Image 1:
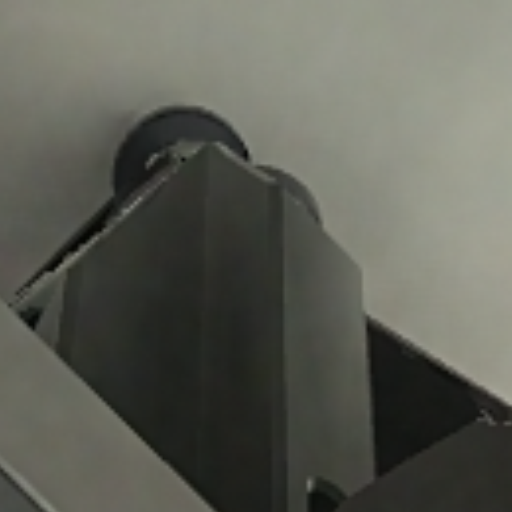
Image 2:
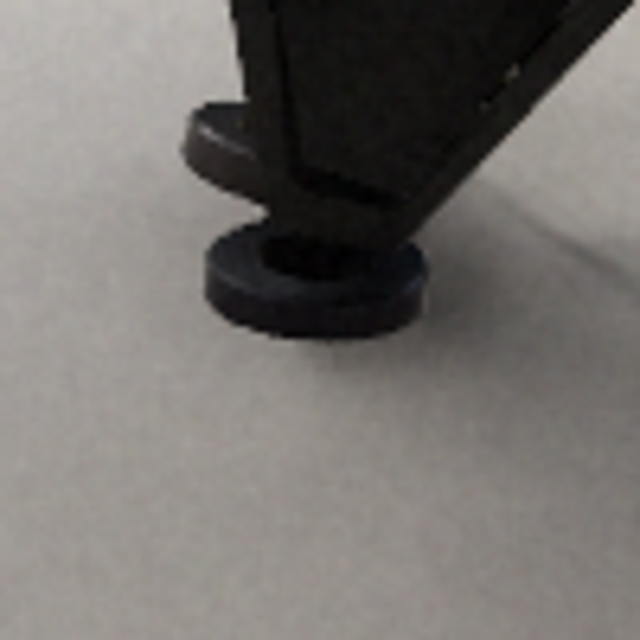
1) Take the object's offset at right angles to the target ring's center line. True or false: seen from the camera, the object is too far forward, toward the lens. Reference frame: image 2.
False

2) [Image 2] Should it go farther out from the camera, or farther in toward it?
Farther in toward the camera, 5.1 mm.

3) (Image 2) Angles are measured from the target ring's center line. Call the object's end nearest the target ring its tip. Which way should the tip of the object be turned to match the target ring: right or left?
Right

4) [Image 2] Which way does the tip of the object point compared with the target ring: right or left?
Left

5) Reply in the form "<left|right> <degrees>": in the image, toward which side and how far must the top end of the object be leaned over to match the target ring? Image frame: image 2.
left 12

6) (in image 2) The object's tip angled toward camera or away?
toward

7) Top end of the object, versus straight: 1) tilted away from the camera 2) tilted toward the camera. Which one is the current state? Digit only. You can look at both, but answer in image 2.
1

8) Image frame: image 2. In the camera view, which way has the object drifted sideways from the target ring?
To the left
